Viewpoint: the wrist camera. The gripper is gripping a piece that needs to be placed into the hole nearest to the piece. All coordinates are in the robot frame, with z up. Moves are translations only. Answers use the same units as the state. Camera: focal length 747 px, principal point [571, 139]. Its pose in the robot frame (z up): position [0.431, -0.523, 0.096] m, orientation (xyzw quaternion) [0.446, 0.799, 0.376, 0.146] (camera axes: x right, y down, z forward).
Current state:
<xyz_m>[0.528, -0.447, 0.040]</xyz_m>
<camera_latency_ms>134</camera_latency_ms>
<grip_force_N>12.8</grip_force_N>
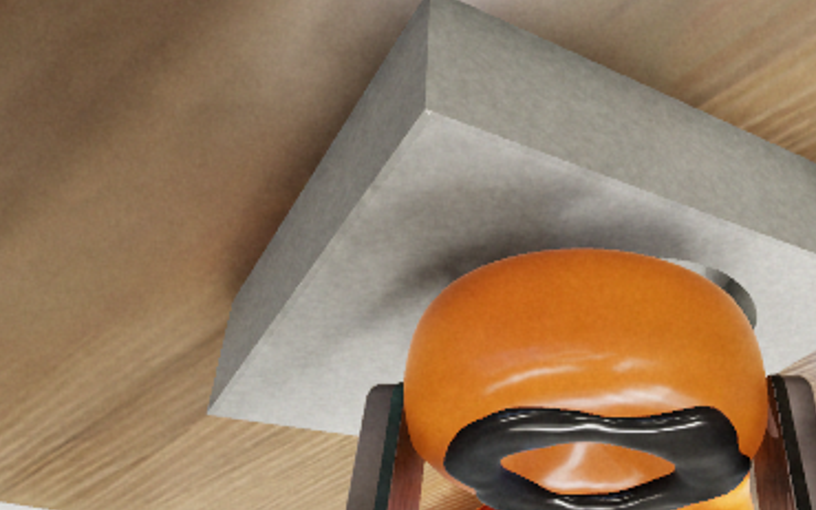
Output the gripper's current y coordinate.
-0.447 m
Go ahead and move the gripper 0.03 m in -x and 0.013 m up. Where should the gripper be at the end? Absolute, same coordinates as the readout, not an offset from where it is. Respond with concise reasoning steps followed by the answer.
Now at [0.528, -0.447, 0.040]
Move by [-0.030, 0.000, 0.013]
x: 0.528 - 0.030 = 0.498
y: -0.447 + 0.000 = -0.447
z: 0.040 + 0.013 = 0.053
Answer: [0.498, -0.447, 0.053]
